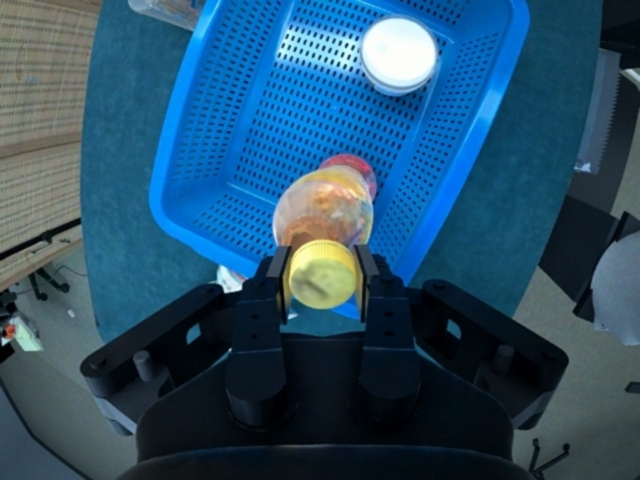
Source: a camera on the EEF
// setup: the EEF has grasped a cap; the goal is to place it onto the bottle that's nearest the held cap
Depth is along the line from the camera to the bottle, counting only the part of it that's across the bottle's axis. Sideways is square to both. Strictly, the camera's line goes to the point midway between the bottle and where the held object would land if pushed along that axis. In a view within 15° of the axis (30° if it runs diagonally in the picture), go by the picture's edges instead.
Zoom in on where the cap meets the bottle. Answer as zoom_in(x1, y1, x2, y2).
zoom_in(220, 170, 380, 330)
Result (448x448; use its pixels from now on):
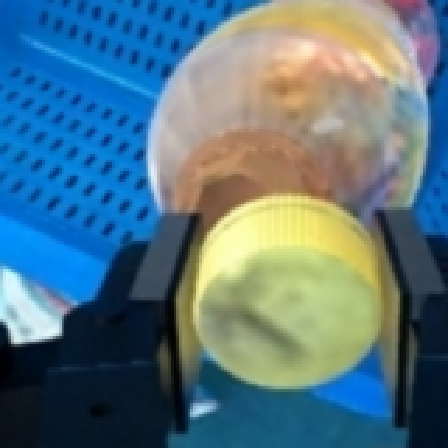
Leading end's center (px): (288, 272)
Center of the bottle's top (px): (239, 231)
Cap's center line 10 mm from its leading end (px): (289, 308)
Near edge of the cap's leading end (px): (324, 199)
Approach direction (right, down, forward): [0.16, -0.34, 0.93]
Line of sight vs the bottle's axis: 25 deg
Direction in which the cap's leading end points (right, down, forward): [-0.01, -0.50, 0.86]
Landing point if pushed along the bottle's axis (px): (298, 243)
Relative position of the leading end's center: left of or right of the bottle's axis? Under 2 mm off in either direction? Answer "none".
Right
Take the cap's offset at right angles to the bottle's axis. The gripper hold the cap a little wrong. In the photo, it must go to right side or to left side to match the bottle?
Left side
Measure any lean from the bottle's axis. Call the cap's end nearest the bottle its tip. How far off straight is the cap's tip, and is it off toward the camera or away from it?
6°, toward the camera
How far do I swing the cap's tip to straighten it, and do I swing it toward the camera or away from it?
6°, away from the camera
